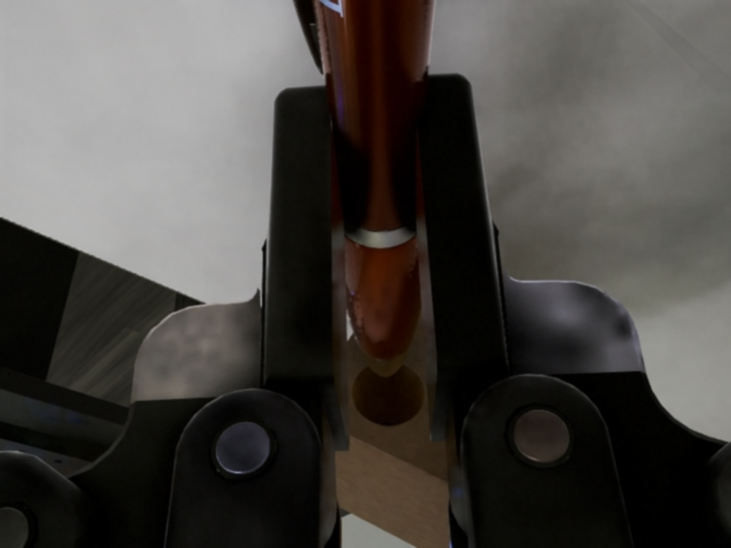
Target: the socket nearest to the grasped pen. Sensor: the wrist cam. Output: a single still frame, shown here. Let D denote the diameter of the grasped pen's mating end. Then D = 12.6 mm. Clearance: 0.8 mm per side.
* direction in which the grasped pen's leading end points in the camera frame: [0.04, 0.51, 0.86]

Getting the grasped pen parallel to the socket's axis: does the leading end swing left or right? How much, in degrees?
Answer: left, 1°

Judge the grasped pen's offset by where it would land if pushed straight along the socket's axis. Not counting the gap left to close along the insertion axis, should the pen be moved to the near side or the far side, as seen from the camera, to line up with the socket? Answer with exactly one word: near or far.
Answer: near

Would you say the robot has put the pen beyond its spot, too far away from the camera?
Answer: Yes
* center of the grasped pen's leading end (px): (385, 368)
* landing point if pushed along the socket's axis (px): (385, 375)
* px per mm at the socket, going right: 5.1
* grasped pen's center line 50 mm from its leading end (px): (379, 224)
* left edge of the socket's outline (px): (351, 392)

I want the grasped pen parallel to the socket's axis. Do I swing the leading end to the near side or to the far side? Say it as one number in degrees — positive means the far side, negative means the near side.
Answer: -7
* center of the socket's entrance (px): (388, 392)
